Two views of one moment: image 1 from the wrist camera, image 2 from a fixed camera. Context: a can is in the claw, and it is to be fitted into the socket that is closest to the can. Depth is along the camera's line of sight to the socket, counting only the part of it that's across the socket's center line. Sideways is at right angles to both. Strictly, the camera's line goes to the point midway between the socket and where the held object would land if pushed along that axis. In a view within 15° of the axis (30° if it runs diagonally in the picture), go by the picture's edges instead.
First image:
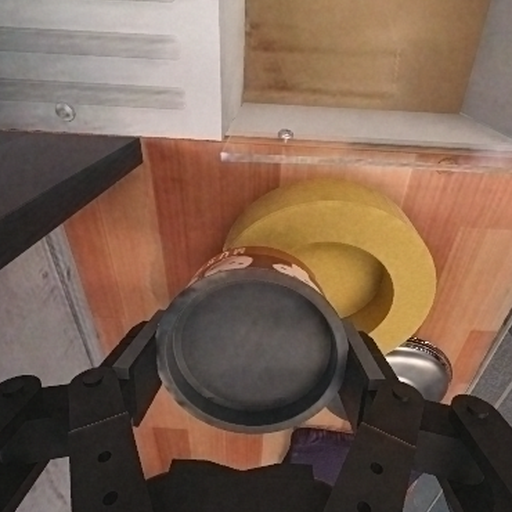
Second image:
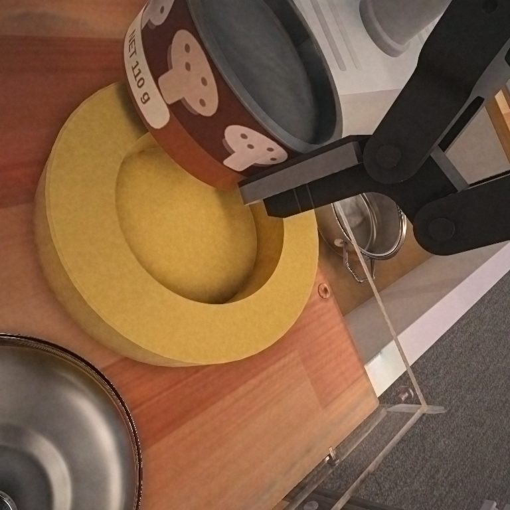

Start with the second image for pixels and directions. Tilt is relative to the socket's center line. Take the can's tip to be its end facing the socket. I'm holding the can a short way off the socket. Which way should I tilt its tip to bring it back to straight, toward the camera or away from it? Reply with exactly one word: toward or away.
away
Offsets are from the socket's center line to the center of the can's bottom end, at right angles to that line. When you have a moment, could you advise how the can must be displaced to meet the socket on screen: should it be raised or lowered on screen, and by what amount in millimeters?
Lowered, 26.7 mm
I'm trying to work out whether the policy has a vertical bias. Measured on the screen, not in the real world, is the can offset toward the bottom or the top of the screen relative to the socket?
Top
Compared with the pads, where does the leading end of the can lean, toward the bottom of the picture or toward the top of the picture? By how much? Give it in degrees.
Down, 0.7 degrees
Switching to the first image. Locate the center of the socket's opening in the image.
(322, 300)
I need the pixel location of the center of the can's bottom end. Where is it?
(255, 312)
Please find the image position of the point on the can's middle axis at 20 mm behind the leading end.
(252, 339)
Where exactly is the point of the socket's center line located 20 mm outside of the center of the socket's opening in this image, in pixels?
(327, 332)
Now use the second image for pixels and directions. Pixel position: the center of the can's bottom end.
(205, 104)
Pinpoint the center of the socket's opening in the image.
(210, 210)
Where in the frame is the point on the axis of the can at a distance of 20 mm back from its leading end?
(250, 69)
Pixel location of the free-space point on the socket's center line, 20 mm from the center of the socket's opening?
(241, 188)
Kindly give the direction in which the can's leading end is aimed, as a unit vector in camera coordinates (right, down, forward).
[-0.73, 0.30, 0.61]
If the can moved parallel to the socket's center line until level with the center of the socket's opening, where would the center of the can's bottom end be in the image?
(185, 127)
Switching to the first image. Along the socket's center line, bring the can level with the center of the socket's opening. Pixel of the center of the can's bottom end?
(257, 289)
